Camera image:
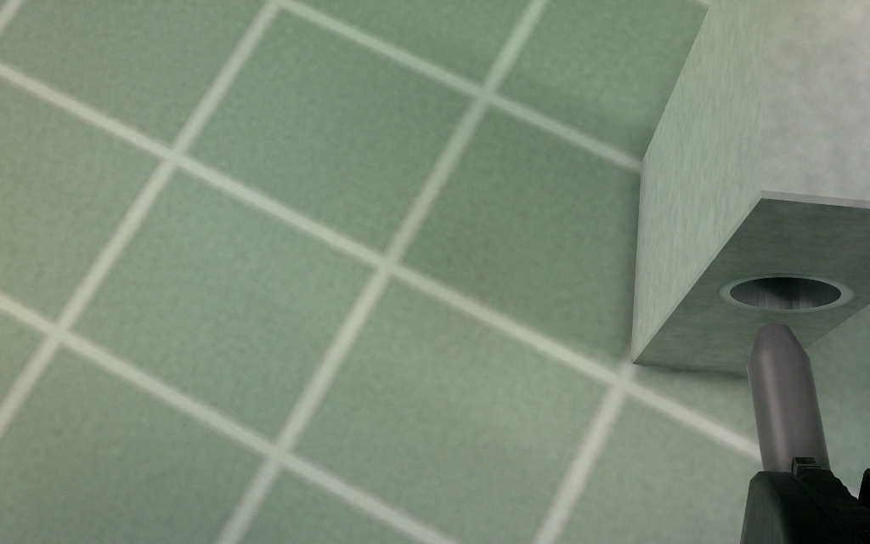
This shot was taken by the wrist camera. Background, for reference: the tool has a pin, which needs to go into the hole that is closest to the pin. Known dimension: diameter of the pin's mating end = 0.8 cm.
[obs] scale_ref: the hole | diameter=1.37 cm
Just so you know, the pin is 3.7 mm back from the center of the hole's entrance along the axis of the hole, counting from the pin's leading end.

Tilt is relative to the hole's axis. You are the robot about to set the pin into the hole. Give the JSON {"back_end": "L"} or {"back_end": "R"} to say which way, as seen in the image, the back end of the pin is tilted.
{"back_end": "R"}
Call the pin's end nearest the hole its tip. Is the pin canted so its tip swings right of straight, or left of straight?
Left
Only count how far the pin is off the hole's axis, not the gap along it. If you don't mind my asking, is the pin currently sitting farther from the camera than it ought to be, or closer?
farther
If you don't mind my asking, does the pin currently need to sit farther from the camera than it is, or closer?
closer
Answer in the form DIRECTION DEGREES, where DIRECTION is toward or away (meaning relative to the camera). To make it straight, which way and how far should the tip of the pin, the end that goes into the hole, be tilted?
toward 5
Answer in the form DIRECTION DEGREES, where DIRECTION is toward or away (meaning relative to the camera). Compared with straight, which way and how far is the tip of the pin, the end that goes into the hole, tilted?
away 5
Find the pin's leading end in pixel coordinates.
(772, 328)
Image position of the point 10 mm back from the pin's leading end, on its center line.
(784, 400)
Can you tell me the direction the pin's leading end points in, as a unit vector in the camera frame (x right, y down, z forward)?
[-0.01, -0.90, 0.43]
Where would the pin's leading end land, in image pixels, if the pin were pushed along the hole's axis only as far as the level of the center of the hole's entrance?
(772, 302)
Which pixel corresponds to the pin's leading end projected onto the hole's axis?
(784, 320)
